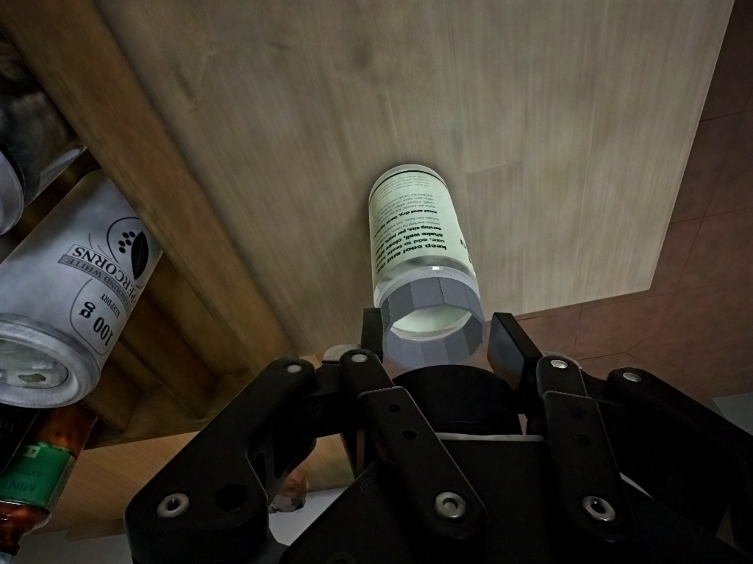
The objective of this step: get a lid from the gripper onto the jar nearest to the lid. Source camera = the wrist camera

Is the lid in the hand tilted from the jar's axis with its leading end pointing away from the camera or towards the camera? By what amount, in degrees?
1° towards
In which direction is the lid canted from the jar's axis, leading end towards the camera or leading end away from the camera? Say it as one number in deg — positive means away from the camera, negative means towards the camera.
-1
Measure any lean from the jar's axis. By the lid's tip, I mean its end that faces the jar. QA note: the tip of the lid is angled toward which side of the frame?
Right
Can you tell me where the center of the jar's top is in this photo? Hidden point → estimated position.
(434, 340)
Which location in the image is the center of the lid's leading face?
(442, 404)
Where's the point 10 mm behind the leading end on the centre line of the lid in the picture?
(445, 431)
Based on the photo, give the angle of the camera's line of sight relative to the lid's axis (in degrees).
61
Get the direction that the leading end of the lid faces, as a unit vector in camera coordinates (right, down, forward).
[0.01, -0.70, 0.72]
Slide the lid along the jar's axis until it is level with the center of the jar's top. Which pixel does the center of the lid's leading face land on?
(430, 340)
